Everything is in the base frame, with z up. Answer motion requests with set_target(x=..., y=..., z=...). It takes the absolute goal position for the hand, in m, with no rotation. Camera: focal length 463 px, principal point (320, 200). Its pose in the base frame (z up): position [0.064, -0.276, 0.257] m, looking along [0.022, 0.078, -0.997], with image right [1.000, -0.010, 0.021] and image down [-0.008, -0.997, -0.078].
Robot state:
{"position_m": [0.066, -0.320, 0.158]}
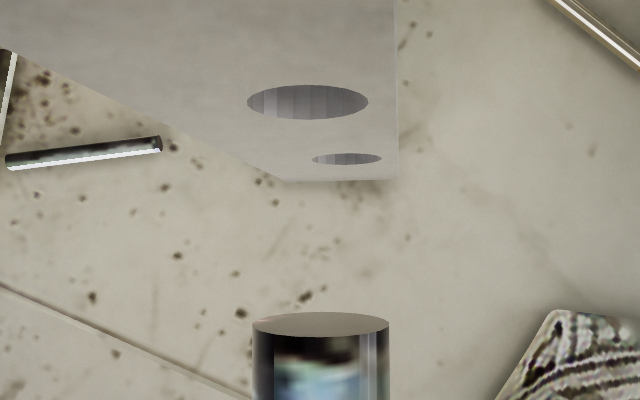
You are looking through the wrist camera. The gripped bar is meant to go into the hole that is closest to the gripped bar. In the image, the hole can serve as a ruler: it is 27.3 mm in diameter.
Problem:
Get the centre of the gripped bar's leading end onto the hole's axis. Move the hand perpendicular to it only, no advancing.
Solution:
set_target(x=0.064, y=-0.320, z=0.147)
